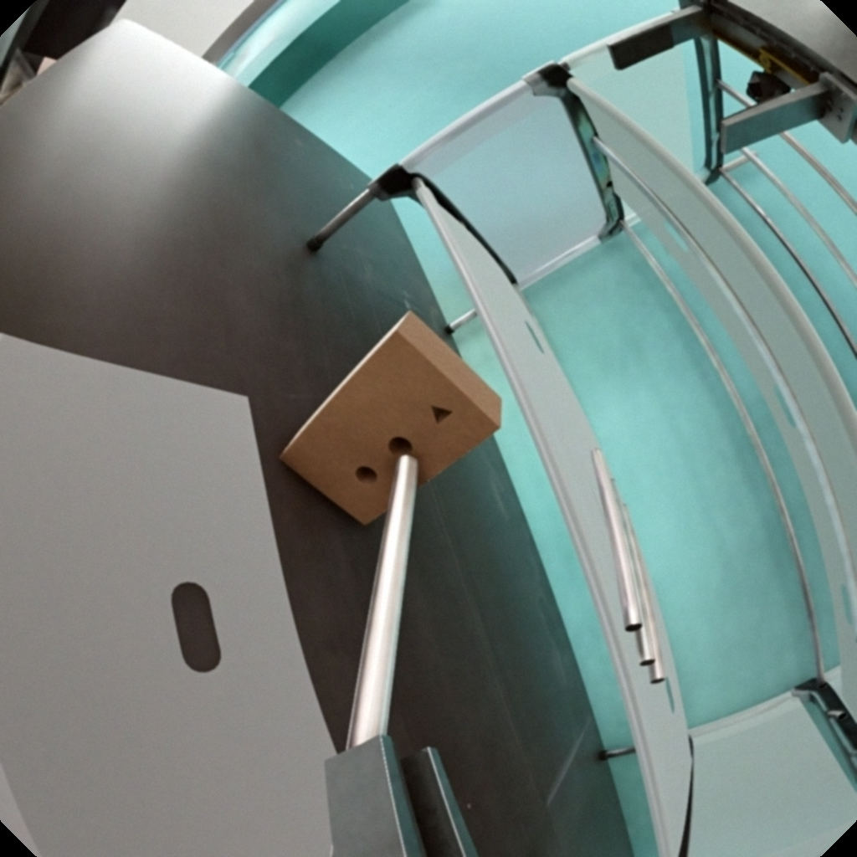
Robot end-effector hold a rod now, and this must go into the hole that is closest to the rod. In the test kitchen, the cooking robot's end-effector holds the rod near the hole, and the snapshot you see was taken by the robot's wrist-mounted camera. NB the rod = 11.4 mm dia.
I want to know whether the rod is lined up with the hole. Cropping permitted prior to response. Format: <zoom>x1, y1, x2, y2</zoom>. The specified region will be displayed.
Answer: <zoom>340, 410, 450, 520</zoom>
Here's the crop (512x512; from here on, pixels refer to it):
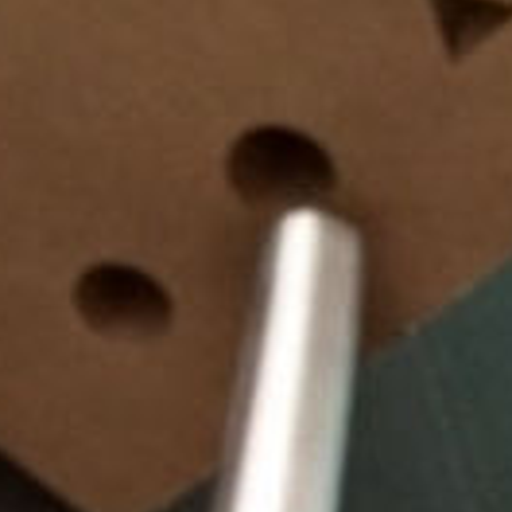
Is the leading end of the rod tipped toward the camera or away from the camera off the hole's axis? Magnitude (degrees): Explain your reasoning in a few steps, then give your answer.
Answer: Leading end at (314, 252)
30 mm back along its center line: (283, 450)
If it were straight, that would be at (251, 438)
The difference has a component of 1.3 px away from the camera
At about 7.05 px/mm, that's 1.3 / 7.05 = 0.2 mm
Its back end leans asin(0.2 / 30) = 0° that way
Answer: 0 deg
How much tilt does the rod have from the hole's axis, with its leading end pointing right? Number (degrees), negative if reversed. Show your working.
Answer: Leading end at (314, 252)
30 mm back along its center line: (283, 450)
If it were straight, that would be at (251, 438)
The difference has a component of 34.8 px right
At about 10.15 px/mm, that's 34.8 / 10.15 = 3.4 mm
Its back end leans asin(3.4 / 30) = 7° that way, so its leading end points left
Answer: -7
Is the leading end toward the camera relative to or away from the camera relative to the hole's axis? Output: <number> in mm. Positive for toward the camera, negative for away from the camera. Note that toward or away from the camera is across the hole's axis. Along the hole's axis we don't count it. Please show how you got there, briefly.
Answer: Leading end at (314, 252), hole at (280, 173)
Gap along the axis ≈ 3.5 mm
Pushed straight in, it lands at (320, 233)
Its miss has a component of 43.0 px away from the camera
Scale that way ≈ 7.05 px/mm
Offset = 43.0 / 7.05 = 6.1 mm
Answer: -6.1
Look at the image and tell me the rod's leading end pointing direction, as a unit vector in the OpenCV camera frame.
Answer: [0.06, -0.58, 0.81]
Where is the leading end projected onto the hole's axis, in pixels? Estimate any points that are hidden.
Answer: (273, 191)
